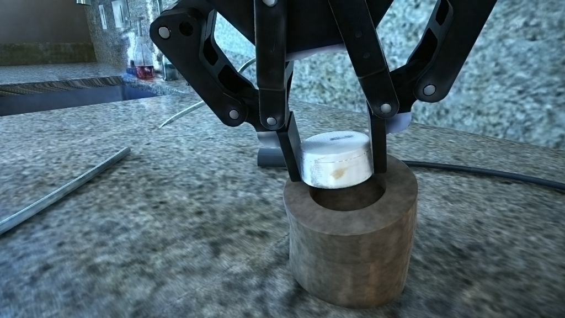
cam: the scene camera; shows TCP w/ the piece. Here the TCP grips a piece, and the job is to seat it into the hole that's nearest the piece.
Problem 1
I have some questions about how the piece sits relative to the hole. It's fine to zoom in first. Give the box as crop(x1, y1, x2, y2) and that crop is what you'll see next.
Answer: crop(290, 100, 440, 250)
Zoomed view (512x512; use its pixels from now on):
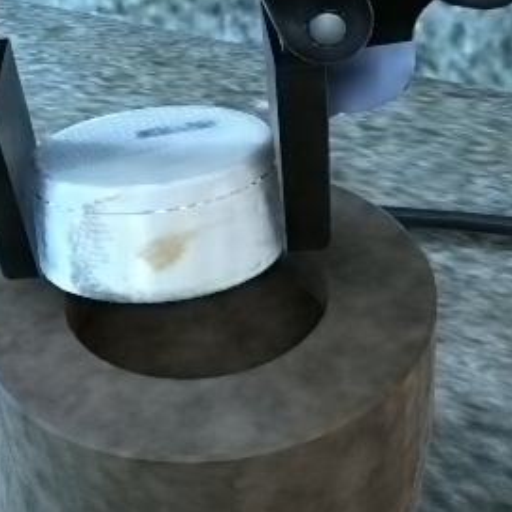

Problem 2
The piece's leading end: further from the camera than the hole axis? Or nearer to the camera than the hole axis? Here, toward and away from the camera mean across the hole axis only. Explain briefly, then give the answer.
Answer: Leading end at (159, 247), hole at (192, 287)
Gap along the axis ≈ 4.9 mm
Pushed straight in, it lands at (163, 269)
Its miss has a component of 20.8 px further from the camera
Scale that way ≈ 3.72 px/mm
Offset = 20.8 / 3.72 = 5.6 mm
So: further

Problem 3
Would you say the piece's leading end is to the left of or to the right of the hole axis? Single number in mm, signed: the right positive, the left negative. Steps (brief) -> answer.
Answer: Leading end at (159, 247), hole at (192, 287)
Gap along the axis ≈ 4.9 mm
Pushed straight in, it lands at (163, 269)
Its miss has a component of 27.2 px to the left
Scale that way ≈ 6.0 px/mm
Offset = 27.2 / 6.0 = 4.5 mm
So: -4.5

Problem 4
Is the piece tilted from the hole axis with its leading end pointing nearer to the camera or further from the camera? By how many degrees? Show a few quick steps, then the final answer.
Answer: If it were straight, the piece would be seen about 53° from end-on
It's seen about 66° from end-on
Its rear end leans 66 - 53 = 13° further from the camera, so its leading end points nearer to the camera
So: nearer, 13°

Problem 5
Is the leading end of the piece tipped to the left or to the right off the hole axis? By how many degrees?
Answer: left, 1°
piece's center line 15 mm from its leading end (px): (150, 165)
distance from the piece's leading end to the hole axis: 7.2 mm
